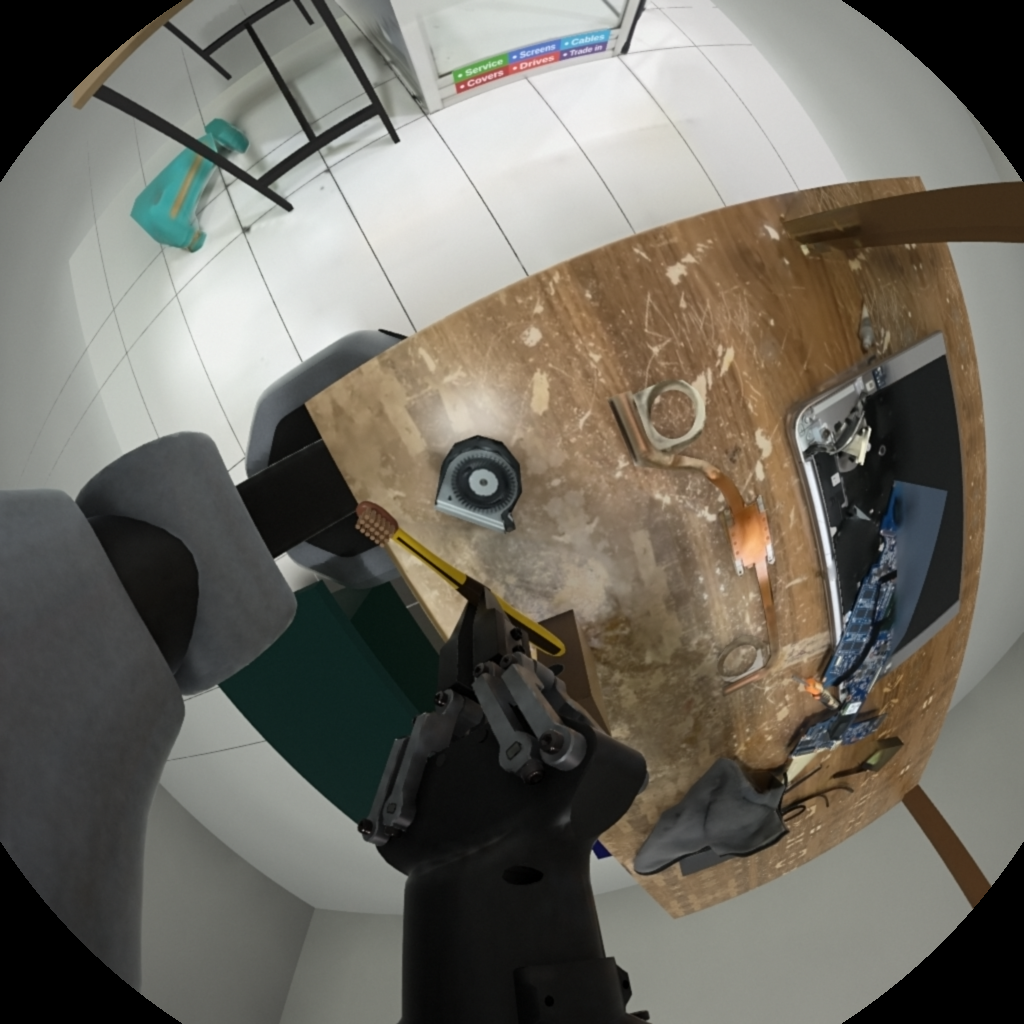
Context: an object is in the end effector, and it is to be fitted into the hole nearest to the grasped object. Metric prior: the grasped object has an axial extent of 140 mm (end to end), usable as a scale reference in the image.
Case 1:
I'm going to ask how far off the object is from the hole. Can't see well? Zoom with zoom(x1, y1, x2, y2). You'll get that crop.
zoom(520, 590, 620, 690)
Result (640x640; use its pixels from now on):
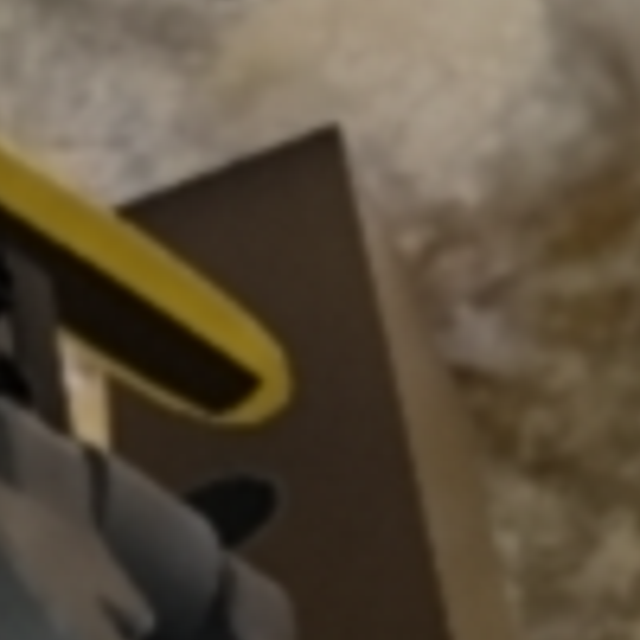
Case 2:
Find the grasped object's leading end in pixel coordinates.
(270, 401)
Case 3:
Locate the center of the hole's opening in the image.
(214, 517)
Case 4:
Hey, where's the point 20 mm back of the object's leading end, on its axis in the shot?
(130, 307)
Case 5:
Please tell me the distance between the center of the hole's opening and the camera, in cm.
25.7 cm
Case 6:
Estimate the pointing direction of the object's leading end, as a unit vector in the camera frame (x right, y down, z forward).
[0.67, 0.60, 0.44]
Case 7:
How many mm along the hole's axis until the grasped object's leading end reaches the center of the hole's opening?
12 mm
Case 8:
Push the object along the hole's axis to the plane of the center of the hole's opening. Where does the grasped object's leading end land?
(316, 495)
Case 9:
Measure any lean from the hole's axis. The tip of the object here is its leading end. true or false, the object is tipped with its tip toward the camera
false
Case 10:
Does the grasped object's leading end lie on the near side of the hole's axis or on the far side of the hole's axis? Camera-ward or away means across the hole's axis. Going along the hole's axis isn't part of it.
Near side
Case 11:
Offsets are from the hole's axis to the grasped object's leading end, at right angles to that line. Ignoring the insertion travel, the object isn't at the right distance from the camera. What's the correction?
Move it farther from the camera.
